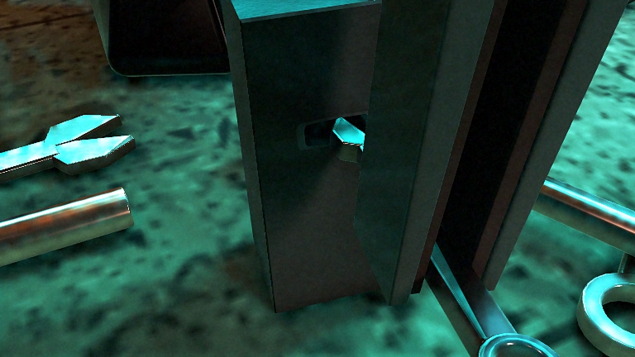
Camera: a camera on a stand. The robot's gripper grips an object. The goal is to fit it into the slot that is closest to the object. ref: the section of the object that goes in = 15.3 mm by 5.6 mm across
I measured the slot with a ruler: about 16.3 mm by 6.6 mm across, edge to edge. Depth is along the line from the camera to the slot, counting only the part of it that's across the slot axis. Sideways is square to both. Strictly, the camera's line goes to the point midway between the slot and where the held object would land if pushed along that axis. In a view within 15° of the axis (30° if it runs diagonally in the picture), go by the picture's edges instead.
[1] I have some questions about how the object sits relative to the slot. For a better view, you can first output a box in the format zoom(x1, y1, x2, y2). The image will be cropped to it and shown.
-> zoom(280, 30, 460, 210)
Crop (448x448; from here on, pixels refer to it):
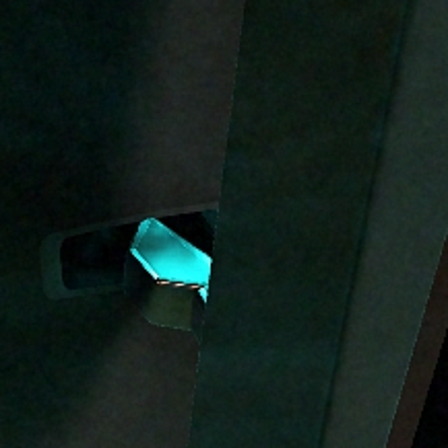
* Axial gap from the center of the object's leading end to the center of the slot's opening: 1 mm

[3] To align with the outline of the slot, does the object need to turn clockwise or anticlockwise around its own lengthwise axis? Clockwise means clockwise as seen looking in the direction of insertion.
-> Anticlockwise
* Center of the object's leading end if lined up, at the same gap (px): [146, 253]
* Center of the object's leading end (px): [185, 235]

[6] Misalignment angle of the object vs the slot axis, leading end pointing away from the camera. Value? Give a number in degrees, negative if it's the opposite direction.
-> 0.9

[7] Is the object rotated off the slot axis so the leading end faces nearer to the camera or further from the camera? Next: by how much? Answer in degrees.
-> Further, 0.9°
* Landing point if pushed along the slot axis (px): [183, 232]

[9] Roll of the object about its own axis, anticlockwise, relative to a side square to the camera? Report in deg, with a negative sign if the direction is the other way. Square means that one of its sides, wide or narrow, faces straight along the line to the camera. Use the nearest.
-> -33.7
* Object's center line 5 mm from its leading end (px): [202, 262]
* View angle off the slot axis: 36.1°
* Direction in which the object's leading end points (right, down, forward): [-0.26, -0.56, 0.78]
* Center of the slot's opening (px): [144, 250]
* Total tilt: 1.0°
